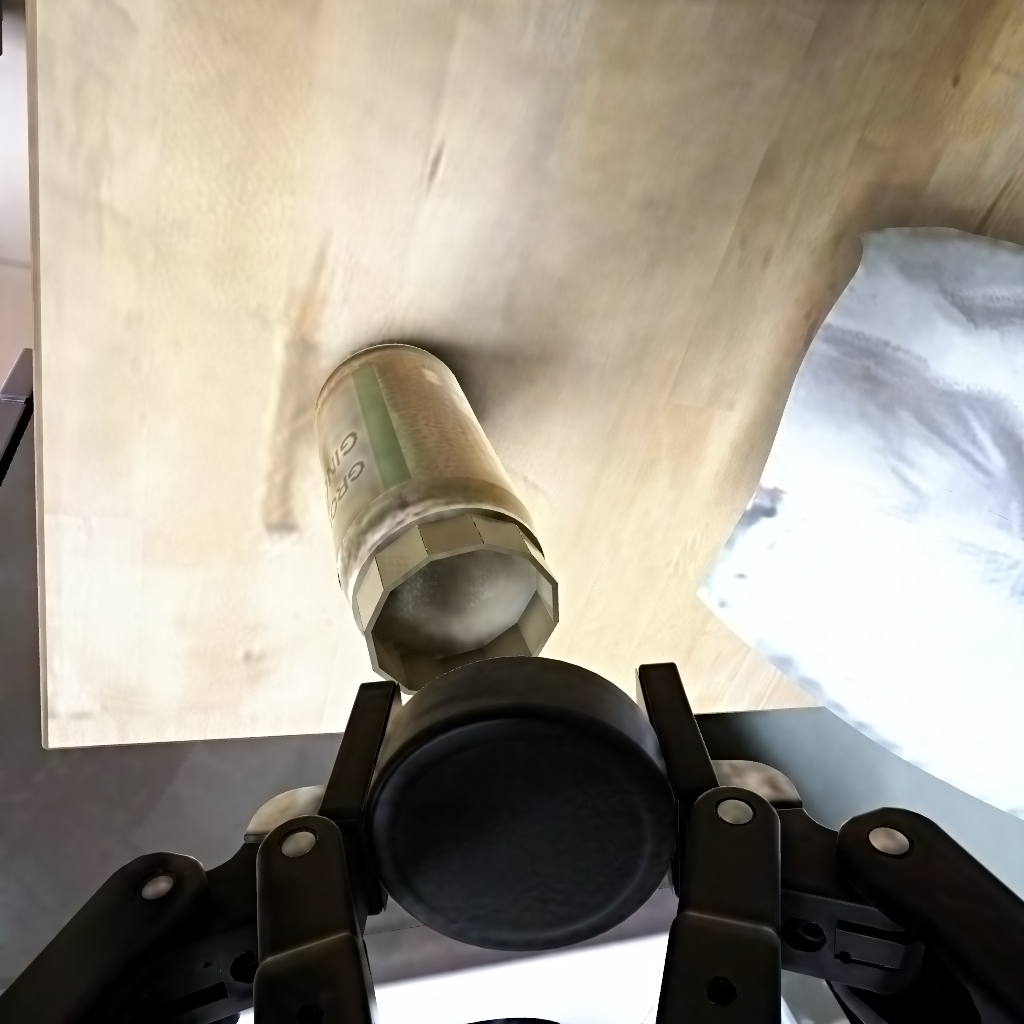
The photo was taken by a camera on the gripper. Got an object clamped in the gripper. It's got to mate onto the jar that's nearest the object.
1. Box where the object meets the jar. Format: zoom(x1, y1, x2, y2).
zoom(240, 470, 740, 970)
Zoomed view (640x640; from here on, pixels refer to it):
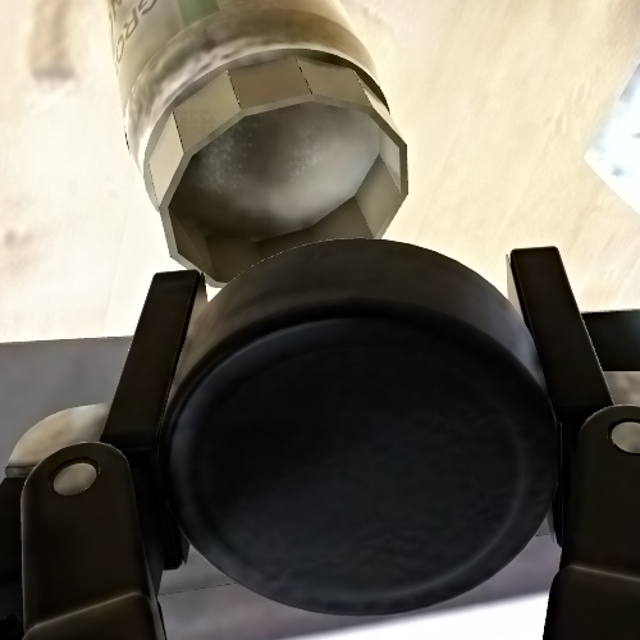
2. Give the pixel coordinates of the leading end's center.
[359, 391]
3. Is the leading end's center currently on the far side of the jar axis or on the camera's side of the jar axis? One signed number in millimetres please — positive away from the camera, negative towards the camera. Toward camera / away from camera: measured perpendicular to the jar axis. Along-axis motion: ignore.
-0.6
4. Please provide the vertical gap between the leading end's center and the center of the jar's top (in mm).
39.1 mm
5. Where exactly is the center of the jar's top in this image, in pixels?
[288, 200]
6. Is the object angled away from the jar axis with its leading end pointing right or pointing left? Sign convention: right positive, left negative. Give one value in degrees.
14
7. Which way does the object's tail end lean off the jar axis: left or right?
left
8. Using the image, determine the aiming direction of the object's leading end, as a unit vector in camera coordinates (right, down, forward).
[0.01, -0.35, 0.94]
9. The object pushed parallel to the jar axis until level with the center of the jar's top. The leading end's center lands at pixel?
[285, 199]
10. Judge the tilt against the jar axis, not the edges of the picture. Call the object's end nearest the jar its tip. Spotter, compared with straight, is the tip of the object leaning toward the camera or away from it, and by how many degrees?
Away from the camera, 18°
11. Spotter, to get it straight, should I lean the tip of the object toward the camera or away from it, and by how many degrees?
Toward the camera, 18°
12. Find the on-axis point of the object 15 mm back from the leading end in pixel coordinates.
[359, 475]
